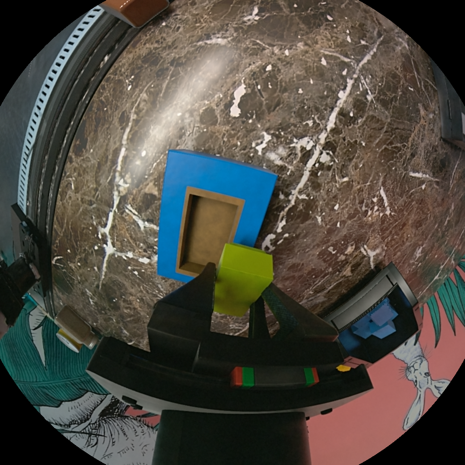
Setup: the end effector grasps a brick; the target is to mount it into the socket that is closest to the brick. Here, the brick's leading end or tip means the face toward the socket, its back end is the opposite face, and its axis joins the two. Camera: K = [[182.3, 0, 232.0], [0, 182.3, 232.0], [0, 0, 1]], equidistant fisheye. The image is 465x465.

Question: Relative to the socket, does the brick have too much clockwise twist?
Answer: Yes.
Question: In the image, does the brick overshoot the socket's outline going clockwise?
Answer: Yes.
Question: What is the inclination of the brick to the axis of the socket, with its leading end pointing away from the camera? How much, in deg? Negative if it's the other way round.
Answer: -16
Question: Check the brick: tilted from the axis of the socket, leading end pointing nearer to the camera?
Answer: Yes
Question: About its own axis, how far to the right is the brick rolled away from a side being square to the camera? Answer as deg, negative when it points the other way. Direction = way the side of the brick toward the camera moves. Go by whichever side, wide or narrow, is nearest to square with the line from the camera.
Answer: 12
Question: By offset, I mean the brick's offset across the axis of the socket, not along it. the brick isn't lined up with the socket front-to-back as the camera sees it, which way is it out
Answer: back, away from the camera
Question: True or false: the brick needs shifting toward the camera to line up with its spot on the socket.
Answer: True
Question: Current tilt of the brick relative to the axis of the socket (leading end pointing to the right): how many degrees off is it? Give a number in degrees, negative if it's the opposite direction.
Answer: 2
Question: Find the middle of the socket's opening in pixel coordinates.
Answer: (205, 241)
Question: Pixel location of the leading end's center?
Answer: (236, 271)
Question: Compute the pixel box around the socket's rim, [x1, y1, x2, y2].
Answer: [178, 193, 239, 278]
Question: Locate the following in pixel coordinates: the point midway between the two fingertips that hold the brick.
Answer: (236, 275)
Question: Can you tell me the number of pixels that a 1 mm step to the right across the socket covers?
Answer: 1.3
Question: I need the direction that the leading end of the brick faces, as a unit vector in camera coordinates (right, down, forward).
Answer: [0.11, -0.65, 0.75]
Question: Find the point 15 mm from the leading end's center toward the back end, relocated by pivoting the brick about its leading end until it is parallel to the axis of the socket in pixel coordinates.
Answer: (236, 284)
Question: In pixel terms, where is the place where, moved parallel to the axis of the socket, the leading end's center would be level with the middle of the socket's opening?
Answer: (237, 263)
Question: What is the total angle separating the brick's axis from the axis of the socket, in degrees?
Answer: 16
